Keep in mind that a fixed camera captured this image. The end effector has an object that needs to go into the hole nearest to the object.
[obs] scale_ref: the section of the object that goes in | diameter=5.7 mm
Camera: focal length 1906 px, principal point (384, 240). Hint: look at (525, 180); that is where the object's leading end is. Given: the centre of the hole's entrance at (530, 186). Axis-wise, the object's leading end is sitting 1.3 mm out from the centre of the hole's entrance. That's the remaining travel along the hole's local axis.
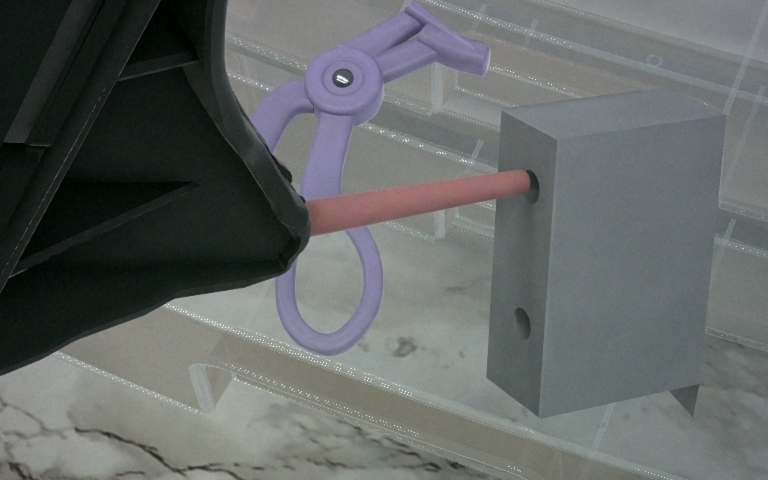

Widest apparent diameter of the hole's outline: 34 px
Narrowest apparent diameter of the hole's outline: 18 px
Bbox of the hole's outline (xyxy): [521, 170, 539, 203]
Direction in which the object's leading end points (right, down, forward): [0.85, -0.16, 0.50]
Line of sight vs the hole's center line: 59°
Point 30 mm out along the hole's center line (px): (395, 207)
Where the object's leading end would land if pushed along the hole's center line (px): (531, 179)
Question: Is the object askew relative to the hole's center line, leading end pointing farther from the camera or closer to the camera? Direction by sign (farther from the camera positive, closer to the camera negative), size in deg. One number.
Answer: +3
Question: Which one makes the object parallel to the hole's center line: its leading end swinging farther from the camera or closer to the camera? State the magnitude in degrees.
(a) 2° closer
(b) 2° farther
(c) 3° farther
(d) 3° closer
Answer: d
